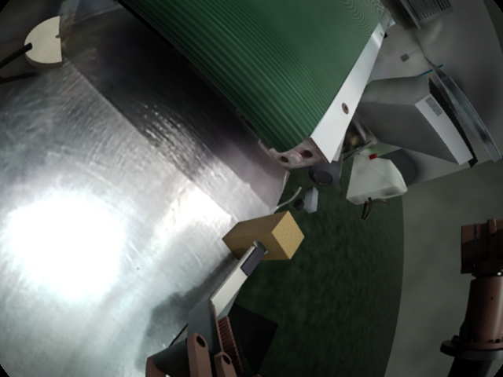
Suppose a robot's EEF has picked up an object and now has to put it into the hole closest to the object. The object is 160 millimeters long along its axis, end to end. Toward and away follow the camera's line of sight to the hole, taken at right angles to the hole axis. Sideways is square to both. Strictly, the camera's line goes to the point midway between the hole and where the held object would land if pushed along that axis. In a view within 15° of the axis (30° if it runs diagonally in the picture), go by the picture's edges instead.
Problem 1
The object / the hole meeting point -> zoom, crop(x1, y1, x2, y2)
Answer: crop(190, 190, 290, 290)
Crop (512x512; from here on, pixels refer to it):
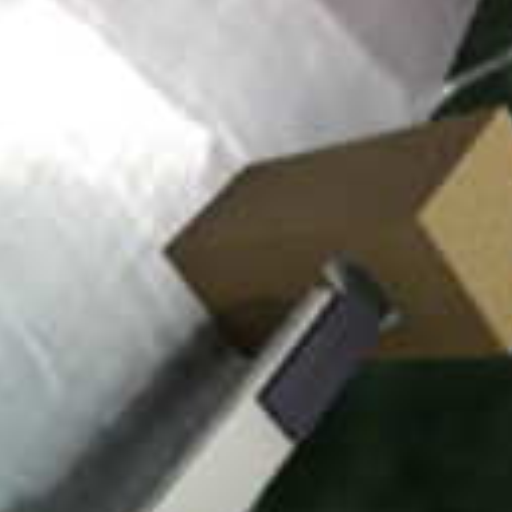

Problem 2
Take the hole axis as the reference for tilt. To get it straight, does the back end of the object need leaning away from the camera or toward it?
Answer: Away from the camera

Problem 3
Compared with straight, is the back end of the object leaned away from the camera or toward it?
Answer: Toward the camera

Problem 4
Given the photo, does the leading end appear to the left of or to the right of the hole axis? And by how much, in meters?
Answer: 0.000 m
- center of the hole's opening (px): [361, 293]
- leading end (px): [346, 313]
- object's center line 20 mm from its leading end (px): [291, 388]
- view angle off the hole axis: 59°
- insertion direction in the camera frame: [0.56, -0.51, 0.66]
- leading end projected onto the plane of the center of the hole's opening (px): [361, 295]
